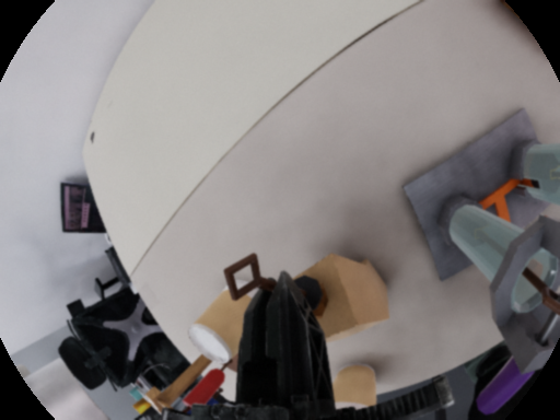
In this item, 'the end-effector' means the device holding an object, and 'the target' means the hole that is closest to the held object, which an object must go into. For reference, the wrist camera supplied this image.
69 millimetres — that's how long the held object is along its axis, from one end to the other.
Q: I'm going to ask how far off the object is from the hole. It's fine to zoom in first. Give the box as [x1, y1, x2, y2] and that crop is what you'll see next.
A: [150, 160, 390, 400]
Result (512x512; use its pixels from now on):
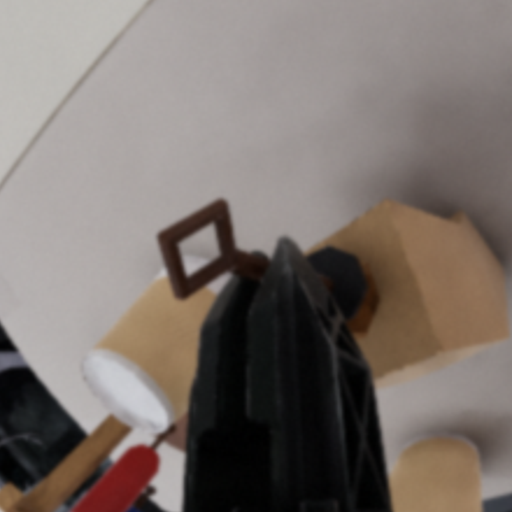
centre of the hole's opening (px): [338, 300]
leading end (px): [329, 287]
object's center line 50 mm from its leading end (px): [225, 257]
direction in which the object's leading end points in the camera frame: [0.54, 0.45, 0.71]
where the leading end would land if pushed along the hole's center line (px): [345, 289]
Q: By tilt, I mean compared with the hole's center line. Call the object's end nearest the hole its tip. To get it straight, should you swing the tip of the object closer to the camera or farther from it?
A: closer
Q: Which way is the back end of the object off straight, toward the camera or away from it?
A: Toward the camera, by 13°.
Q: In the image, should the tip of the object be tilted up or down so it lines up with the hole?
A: up
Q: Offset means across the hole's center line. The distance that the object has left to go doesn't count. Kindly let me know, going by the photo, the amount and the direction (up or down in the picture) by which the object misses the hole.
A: Up, 4 mm
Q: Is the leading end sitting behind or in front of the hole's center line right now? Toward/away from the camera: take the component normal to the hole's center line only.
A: in front
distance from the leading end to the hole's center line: 5 mm
